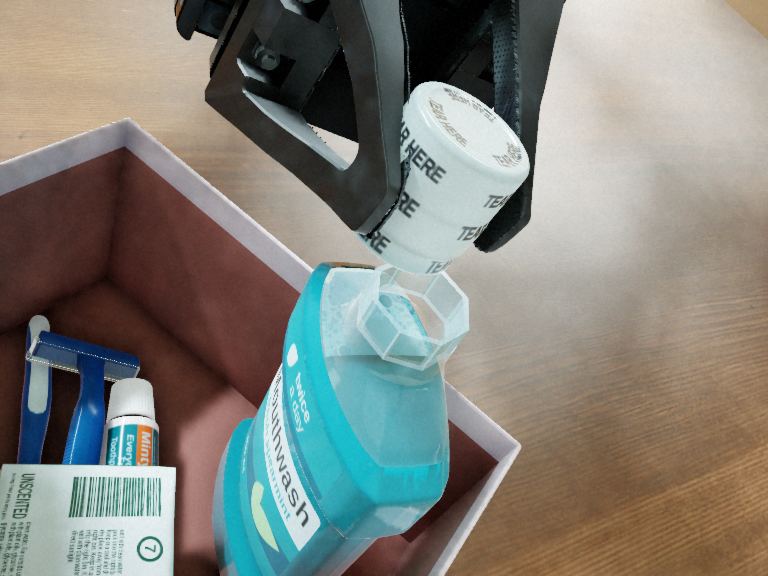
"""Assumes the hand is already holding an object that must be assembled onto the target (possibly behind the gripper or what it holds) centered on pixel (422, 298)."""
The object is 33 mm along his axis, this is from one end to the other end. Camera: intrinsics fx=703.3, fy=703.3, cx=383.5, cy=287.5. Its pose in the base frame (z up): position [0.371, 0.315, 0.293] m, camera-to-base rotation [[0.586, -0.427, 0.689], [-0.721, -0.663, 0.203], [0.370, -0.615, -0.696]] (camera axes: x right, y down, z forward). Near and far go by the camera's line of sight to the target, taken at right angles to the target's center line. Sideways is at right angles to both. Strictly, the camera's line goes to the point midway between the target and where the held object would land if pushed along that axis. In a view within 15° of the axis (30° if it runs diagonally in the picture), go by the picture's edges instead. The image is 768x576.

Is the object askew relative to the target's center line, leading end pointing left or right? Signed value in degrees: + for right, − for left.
-7.3
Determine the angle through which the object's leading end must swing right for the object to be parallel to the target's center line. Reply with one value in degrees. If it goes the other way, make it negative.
+7.3
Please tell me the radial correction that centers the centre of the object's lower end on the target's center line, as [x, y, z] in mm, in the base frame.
[-5.7, -16.5, 0.0]
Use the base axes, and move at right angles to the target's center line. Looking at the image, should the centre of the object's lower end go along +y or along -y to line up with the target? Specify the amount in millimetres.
16 mm -y
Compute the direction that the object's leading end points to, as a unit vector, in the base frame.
[-0.16, 0.09, -0.98]
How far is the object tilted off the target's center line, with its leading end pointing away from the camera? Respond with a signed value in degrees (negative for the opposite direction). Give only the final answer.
-7.8
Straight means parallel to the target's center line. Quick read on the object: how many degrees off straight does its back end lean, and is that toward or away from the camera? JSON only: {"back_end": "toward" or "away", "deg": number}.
{"back_end": "away", "deg": 7.8}
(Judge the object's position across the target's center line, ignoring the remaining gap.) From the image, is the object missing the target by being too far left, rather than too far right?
Yes
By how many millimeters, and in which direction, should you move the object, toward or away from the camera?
10 mm toward the camera
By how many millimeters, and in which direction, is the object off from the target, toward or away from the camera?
10 mm away from the camera
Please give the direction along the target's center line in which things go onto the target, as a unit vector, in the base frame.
[0.00, 0.00, -1.00]
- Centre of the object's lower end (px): [395, 227]
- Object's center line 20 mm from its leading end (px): [442, 168]
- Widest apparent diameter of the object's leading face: 130 px
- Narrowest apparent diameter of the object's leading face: 69 px
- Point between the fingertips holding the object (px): [445, 235]
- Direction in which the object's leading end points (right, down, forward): [-0.52, 0.62, 0.59]
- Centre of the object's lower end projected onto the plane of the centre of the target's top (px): [386, 244]
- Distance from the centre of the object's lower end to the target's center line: 17 mm
